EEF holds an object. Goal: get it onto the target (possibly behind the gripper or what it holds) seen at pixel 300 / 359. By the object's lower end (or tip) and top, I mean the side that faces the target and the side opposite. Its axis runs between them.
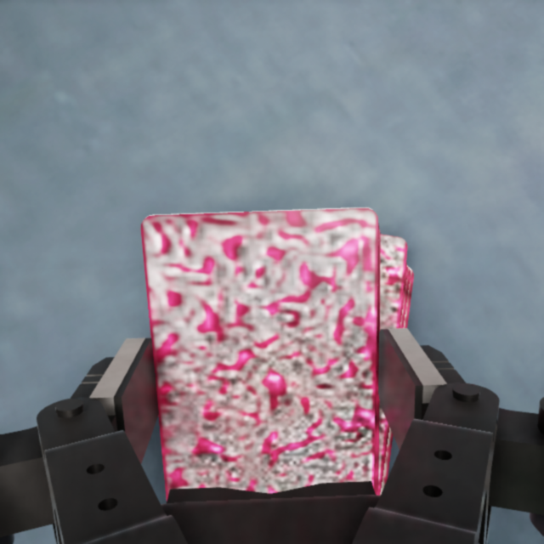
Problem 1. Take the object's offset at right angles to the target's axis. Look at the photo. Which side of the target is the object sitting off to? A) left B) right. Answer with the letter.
A

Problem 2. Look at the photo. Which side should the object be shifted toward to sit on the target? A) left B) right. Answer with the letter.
B

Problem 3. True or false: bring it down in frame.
False

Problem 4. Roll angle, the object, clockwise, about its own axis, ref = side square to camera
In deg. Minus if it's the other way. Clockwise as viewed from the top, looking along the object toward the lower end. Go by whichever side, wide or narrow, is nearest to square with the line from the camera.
-1

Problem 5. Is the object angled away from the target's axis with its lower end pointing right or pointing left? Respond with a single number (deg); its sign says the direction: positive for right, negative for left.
-1

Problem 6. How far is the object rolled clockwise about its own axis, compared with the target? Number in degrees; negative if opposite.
-13

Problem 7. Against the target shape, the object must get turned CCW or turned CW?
CW

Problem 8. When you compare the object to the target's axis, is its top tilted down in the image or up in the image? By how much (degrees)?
29 degrees down

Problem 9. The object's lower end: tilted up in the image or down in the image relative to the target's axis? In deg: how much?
29 degrees up

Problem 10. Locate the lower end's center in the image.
[271, 382]

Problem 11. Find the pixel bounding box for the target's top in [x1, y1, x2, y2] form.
[178, 209, 411, 529]

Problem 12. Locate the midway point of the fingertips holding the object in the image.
[268, 369]

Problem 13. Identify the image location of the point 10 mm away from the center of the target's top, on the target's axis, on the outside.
[302, 356]

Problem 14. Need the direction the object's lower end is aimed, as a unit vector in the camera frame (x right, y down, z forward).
[-0.02, -0.27, 0.96]

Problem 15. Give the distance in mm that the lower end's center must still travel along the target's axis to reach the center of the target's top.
Unclear from nearly end-on: probably 15 to 34 mm. A look from the side would settle it.

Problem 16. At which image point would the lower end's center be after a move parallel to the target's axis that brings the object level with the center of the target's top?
[271, 385]
